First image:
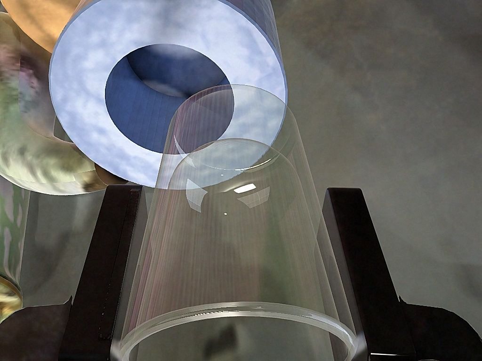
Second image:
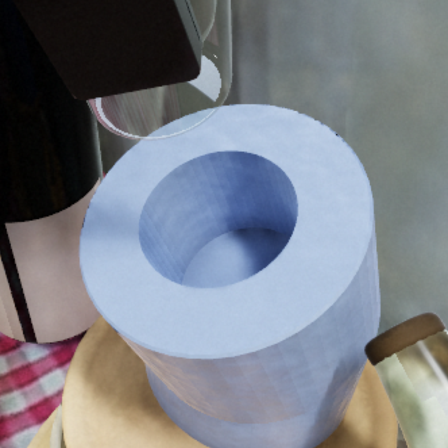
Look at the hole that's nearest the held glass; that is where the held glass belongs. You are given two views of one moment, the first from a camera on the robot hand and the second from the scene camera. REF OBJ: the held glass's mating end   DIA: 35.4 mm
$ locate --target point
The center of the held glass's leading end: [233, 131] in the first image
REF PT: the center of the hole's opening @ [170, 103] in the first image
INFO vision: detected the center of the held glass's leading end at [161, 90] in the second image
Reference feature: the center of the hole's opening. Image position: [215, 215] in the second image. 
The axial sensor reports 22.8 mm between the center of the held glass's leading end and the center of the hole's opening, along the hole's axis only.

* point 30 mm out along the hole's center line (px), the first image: [158, 172]
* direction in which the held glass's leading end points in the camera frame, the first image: [-0.03, -0.74, 0.67]
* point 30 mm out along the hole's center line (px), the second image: [175, 125]
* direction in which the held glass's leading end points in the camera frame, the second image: [0.20, 0.54, 0.82]
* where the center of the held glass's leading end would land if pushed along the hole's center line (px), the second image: [190, 157]
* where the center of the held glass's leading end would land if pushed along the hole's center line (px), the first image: [232, 83]
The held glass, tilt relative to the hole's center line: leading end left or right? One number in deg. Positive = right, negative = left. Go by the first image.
-1.1
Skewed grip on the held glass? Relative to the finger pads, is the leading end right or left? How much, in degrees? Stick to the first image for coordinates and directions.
left, 0.3°
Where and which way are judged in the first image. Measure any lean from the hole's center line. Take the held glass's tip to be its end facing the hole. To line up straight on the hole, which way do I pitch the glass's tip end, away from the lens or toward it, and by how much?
Away from the lens, 6.8°
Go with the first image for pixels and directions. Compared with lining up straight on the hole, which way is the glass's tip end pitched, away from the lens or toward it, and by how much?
Toward the lens, 6.8°
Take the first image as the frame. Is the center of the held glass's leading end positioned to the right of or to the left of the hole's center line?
right
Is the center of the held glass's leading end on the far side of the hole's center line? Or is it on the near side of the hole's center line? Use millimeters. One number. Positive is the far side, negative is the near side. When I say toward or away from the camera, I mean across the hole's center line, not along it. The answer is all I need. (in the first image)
-8.3
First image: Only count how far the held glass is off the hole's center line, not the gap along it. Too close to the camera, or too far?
Too close.
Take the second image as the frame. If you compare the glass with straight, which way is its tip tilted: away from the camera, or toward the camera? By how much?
Away from the camera, 2.2 degrees
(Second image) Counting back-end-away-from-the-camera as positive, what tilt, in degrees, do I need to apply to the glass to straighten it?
2.2 degrees
